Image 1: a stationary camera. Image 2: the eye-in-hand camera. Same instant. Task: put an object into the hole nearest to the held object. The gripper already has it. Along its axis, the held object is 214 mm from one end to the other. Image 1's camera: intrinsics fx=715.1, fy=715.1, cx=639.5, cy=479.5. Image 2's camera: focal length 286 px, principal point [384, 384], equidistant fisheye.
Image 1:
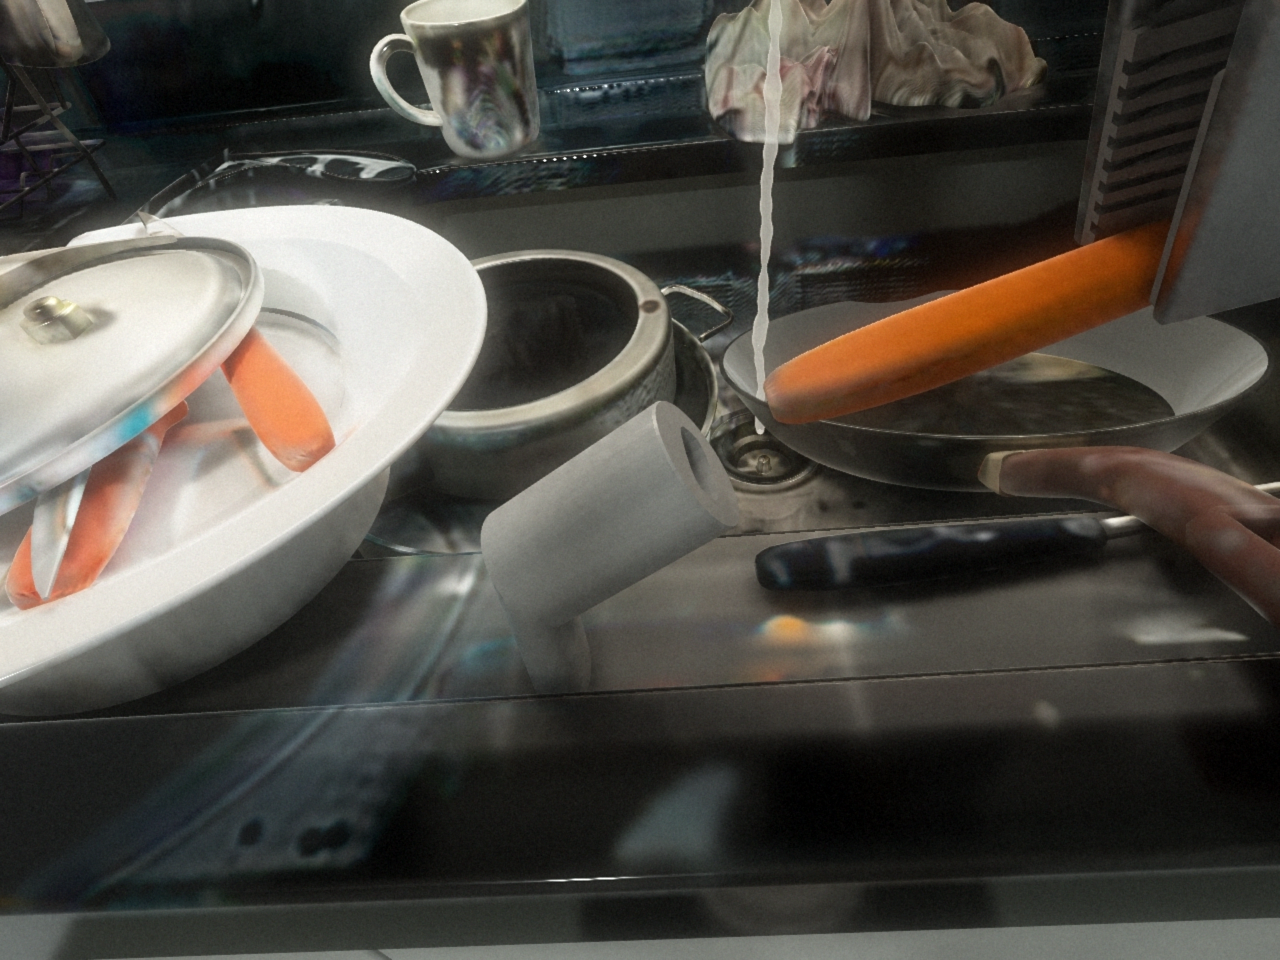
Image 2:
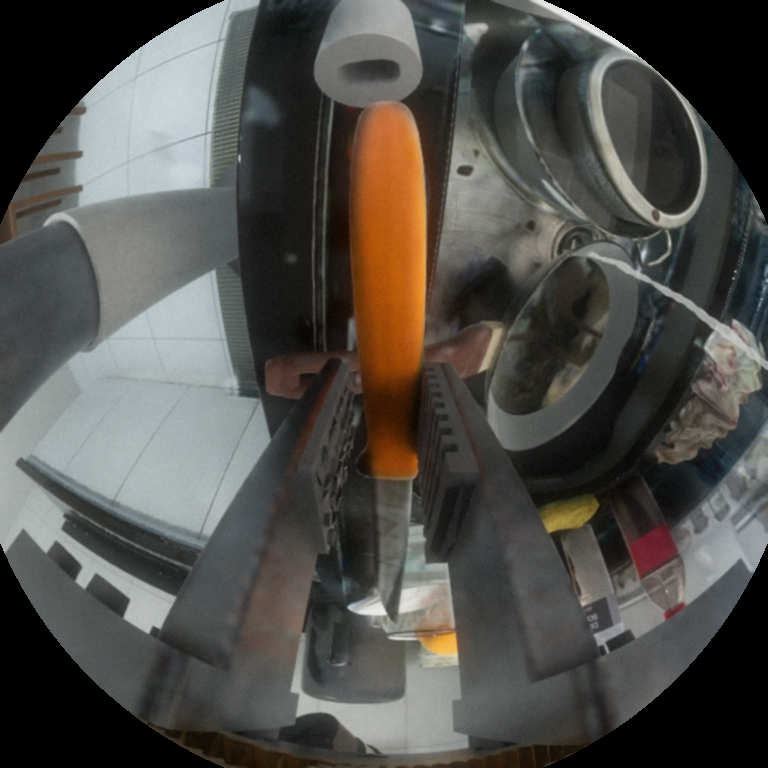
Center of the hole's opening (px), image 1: [699, 462]
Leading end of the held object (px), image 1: [768, 402]
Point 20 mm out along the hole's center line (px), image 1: [784, 410]
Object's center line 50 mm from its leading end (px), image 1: [1025, 308]
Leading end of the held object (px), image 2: [385, 106]
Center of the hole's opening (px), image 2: [368, 73]
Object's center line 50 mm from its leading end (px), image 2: [390, 294]
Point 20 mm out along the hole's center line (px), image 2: [366, 111]
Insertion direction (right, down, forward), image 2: [-0.01, -1.00, -0.07]
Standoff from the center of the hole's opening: 0.017 m
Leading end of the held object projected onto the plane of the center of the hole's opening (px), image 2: [385, 73]
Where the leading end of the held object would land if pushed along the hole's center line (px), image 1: [696, 447]
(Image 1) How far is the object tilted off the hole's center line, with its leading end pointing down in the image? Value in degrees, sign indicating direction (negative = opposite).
-12
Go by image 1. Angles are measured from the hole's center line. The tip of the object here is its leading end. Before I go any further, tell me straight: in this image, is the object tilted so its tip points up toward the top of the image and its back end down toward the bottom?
Yes
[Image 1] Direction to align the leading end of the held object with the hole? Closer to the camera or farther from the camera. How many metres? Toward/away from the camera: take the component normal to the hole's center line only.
Closer, 0.004 m
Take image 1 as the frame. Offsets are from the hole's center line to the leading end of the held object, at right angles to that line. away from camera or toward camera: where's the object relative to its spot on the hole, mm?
away from camera, 4 mm
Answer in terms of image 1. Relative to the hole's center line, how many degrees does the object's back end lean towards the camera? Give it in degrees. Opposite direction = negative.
-11
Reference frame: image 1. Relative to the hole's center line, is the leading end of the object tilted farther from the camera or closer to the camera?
Closer
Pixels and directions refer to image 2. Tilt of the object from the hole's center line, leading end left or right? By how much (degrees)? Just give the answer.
Left, 1 degree
